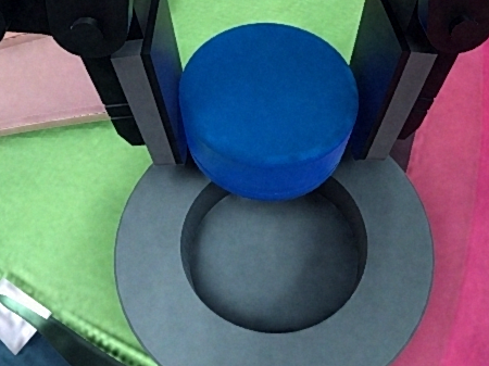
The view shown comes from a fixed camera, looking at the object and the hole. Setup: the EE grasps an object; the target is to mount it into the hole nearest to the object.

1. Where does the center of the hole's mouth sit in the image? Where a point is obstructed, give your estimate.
(274, 238)
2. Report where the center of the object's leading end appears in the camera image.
(266, 128)
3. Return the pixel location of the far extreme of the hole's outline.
(272, 158)
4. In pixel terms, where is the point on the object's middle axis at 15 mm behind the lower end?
(269, 94)
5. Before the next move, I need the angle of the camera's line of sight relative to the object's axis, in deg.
31°
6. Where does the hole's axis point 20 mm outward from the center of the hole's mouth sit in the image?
(274, 196)
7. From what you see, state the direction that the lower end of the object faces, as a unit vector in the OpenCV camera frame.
[0.06, 0.30, 0.95]
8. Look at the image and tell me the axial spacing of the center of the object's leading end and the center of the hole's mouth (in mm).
3 mm
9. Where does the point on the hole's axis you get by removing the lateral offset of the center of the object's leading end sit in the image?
(274, 232)
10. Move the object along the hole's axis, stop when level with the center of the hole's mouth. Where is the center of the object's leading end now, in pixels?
(266, 136)
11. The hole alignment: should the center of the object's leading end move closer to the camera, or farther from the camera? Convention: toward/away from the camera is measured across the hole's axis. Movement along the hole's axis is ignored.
closer
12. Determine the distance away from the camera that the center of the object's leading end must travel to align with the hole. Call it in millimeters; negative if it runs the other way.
-29
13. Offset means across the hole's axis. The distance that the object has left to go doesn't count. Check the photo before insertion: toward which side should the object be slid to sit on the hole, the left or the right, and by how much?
The right, 1 mm
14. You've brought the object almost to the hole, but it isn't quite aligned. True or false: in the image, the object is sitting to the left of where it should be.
True
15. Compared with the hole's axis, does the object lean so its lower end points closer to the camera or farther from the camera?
farther
